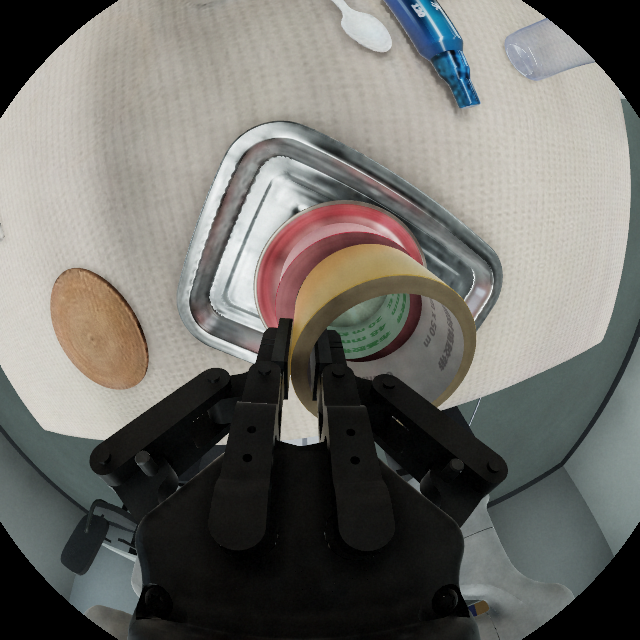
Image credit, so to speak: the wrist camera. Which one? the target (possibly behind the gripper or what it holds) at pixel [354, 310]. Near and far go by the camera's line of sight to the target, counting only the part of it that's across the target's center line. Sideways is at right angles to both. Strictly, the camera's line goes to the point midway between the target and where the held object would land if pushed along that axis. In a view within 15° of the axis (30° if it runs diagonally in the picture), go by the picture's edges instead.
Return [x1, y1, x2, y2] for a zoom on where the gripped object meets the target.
[220, 150, 490, 420]
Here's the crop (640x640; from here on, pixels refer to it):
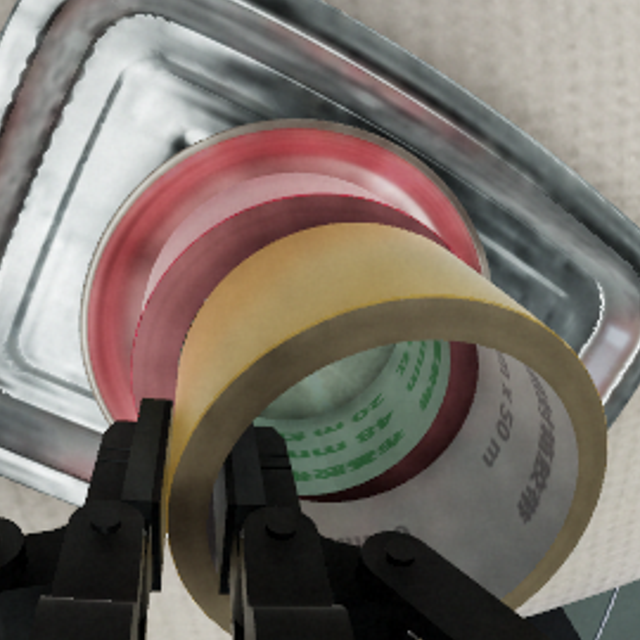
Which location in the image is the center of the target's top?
x=319, y=381
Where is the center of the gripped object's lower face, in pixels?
x=347, y=389
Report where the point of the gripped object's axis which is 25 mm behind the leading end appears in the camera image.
x=369, y=438
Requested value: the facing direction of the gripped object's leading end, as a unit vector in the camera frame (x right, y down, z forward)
[-0.04, -0.47, 0.88]
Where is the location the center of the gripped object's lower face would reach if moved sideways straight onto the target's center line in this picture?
x=321, y=386
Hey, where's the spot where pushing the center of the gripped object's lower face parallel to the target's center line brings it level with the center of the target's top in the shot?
x=345, y=384
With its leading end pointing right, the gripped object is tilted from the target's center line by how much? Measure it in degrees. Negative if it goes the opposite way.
1
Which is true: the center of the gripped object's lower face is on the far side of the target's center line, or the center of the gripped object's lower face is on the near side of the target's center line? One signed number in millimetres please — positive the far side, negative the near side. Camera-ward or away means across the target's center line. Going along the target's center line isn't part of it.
4
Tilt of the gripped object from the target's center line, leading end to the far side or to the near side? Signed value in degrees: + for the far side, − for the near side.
0
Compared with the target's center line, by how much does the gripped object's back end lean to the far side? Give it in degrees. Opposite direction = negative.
0
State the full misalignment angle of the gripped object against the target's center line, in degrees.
2
